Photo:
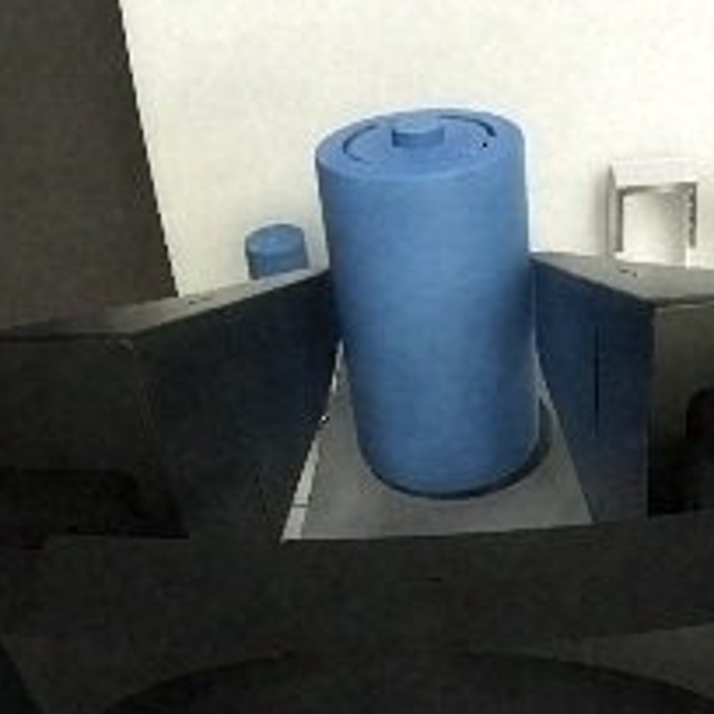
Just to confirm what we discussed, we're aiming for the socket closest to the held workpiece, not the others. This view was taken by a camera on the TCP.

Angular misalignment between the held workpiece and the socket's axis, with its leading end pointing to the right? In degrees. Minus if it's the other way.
-1
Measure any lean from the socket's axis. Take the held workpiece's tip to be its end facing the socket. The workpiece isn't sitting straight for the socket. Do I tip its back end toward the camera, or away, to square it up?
Toward
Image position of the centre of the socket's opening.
[457, 432]
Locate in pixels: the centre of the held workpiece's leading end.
[449, 437]
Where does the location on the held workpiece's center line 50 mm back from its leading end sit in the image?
[423, 185]
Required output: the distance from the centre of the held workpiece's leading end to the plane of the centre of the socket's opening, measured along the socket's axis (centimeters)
0.19 cm
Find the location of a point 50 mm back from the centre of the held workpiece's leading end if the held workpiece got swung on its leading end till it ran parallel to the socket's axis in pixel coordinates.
[416, 192]
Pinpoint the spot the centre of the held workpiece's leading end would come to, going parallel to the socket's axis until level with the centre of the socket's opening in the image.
[450, 445]
